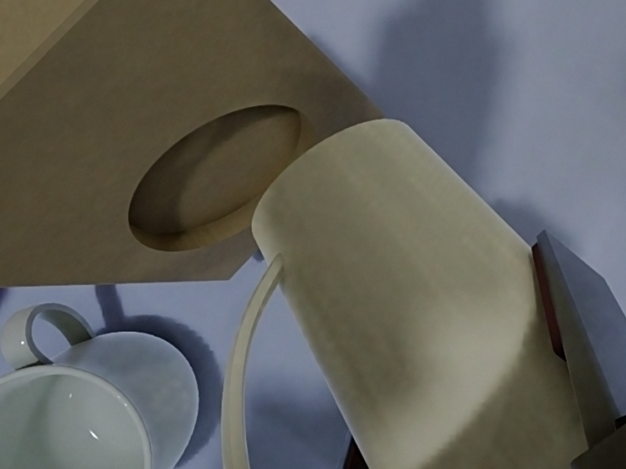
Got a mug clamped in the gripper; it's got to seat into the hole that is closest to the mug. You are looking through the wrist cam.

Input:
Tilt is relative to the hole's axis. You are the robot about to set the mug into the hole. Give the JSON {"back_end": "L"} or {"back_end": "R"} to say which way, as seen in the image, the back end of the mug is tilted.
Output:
{"back_end": "L"}

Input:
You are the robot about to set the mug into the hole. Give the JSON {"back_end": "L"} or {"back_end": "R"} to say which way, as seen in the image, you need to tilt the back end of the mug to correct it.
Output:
{"back_end": "R"}

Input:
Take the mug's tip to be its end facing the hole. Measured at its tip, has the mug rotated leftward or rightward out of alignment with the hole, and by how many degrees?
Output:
Rightward, 6°

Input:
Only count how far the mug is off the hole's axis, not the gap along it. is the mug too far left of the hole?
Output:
no

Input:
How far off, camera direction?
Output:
3 mm too far from the camera.

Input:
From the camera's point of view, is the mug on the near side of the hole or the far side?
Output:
The far side.

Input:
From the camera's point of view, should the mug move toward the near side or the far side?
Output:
Toward the near side.
